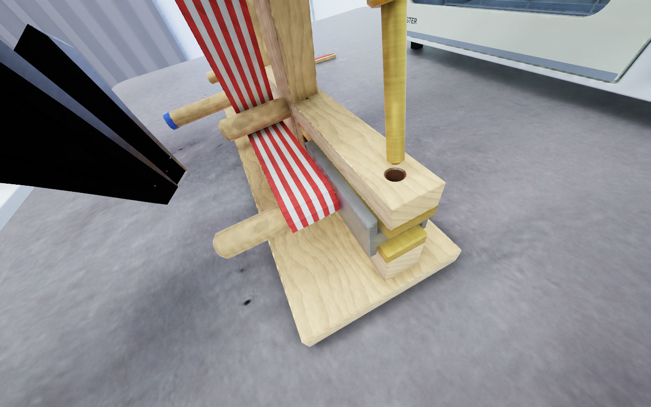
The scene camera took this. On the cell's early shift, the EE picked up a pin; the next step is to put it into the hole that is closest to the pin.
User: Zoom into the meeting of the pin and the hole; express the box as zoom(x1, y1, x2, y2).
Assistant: zoom(340, 40, 490, 190)
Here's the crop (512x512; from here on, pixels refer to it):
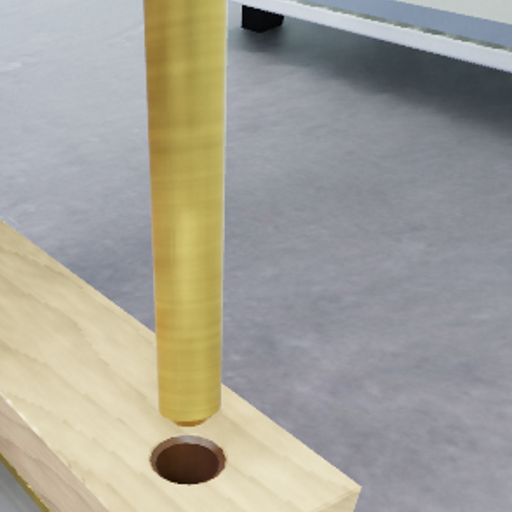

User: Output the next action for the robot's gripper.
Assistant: Swing the pin's rear end 5 degrees right and 13 degrees towards the camera, pivoting on its leading end. Then slide it straight in.
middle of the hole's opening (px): (187, 458)
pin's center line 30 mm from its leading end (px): (185, 73)
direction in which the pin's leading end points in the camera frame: [0.20, 0.79, 0.57]
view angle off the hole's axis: 47 degrees
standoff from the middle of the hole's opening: 0.0053 m
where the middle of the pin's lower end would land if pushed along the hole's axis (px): (185, 458)
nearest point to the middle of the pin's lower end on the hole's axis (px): (191, 419)
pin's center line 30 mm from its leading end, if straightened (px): (220, 91)
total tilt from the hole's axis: 14 degrees
